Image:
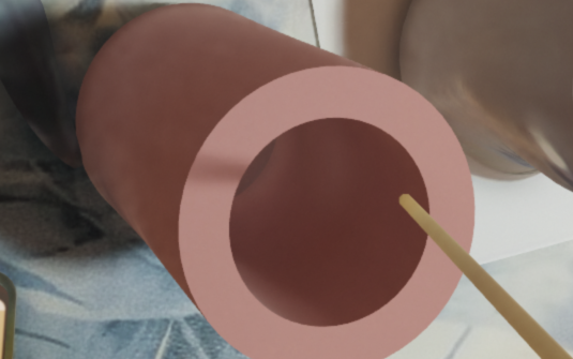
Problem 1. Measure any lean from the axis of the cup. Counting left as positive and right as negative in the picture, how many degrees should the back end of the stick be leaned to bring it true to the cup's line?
-12°
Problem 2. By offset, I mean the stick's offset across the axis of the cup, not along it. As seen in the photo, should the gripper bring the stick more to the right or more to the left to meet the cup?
It should bring it more to the left.
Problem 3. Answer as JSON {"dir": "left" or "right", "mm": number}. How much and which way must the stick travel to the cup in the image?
{"dir": "left", "mm": 12}
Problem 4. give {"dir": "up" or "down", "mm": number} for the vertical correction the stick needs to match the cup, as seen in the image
{"dir": "down", "mm": 10}
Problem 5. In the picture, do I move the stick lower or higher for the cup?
Move it lower in the picture.
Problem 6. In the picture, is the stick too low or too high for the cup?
It's too high in the picture.
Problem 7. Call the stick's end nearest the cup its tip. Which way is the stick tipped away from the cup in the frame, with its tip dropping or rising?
dropping
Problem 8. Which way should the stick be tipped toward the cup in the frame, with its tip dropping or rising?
rising
